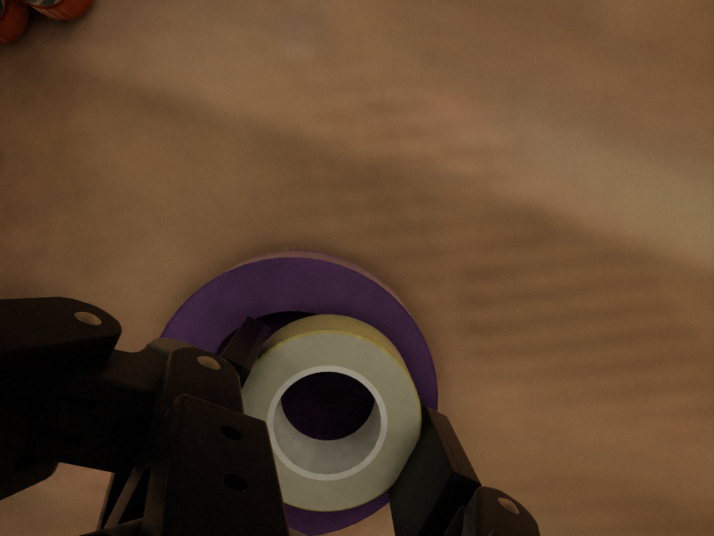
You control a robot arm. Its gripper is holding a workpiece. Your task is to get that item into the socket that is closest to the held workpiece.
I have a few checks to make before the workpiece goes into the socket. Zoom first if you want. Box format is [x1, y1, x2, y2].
[130, 126, 540, 536]
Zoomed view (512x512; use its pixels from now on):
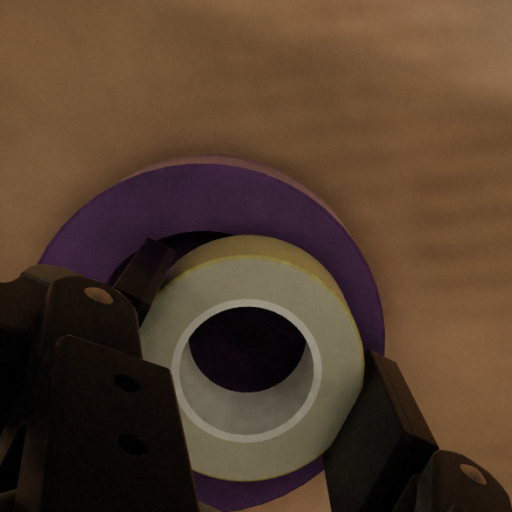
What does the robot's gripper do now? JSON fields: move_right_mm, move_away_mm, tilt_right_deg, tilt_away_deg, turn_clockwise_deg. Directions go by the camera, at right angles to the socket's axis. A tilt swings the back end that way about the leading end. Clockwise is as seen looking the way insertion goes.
{"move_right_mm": -9.1, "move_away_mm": 3.9, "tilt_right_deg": -1, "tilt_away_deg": 0, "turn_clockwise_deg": 0}
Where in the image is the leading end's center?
(247, 336)
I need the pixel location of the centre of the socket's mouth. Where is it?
(204, 345)
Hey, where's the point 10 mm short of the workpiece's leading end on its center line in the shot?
(247, 354)
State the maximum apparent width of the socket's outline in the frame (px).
234
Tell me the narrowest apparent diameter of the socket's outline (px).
223
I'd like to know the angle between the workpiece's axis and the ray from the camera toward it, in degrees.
21
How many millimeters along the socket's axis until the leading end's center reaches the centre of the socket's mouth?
1.6 mm
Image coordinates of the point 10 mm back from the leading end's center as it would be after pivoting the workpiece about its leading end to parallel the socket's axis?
(246, 354)
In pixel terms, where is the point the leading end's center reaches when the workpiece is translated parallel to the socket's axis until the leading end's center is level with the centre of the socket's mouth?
(247, 333)
